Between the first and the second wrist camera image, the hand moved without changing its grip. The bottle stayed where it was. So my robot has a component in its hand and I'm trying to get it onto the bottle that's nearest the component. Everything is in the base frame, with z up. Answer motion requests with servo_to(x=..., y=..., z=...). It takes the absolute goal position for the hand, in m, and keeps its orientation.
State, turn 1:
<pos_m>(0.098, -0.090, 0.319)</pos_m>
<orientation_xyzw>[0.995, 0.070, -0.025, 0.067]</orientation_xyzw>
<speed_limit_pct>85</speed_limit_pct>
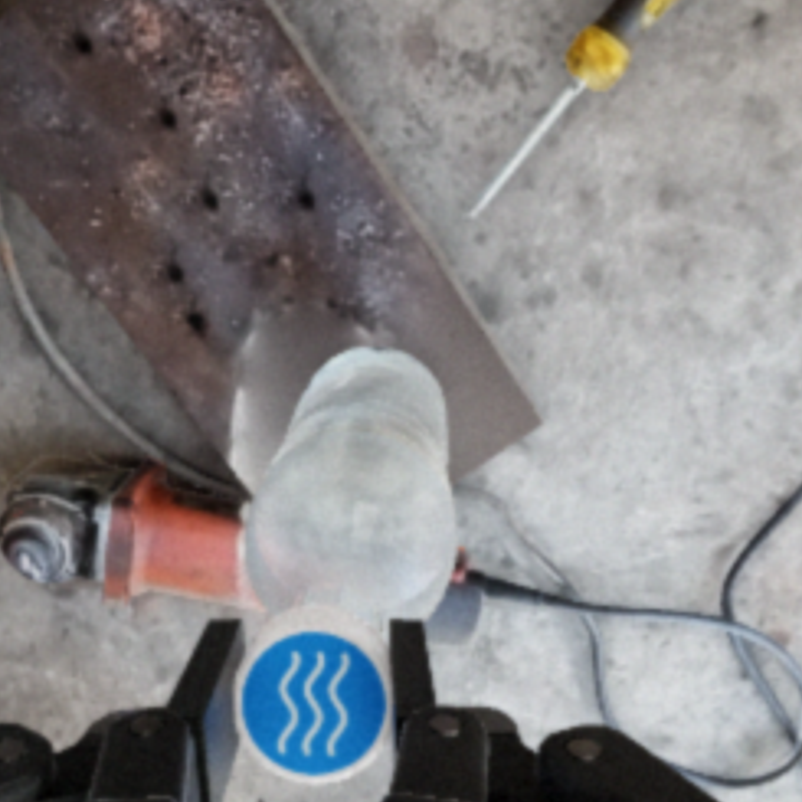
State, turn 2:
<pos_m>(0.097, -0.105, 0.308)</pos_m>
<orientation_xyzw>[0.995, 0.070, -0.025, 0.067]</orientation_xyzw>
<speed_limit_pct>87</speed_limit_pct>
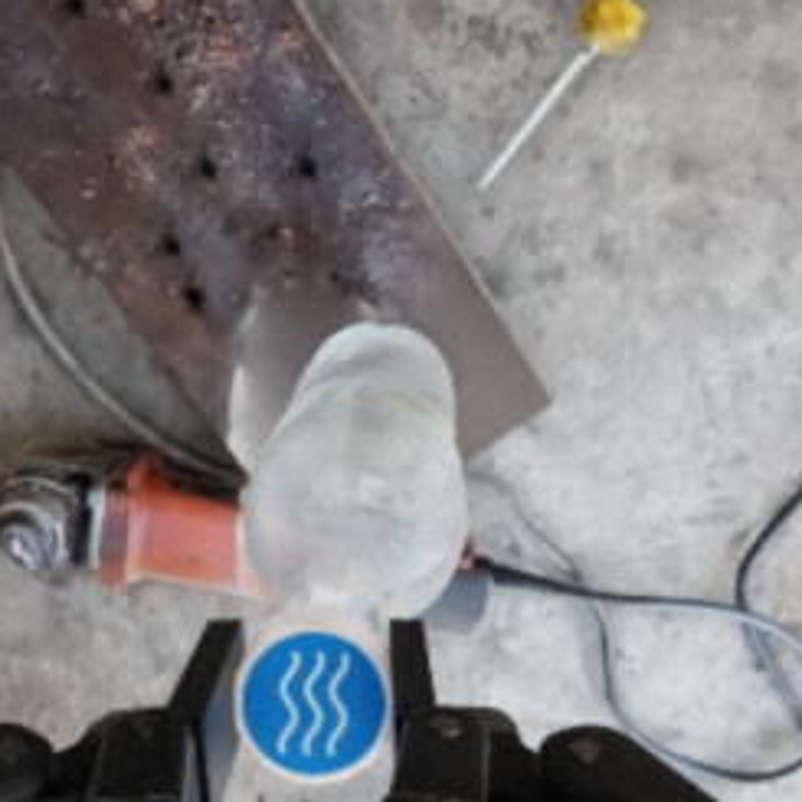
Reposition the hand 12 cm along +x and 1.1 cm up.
servo_to(x=0.217, y=-0.105, z=0.319)

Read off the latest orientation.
[0.995, 0.070, -0.025, 0.067]

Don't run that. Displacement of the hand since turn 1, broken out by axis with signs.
(-0.001, -0.015, -0.011)
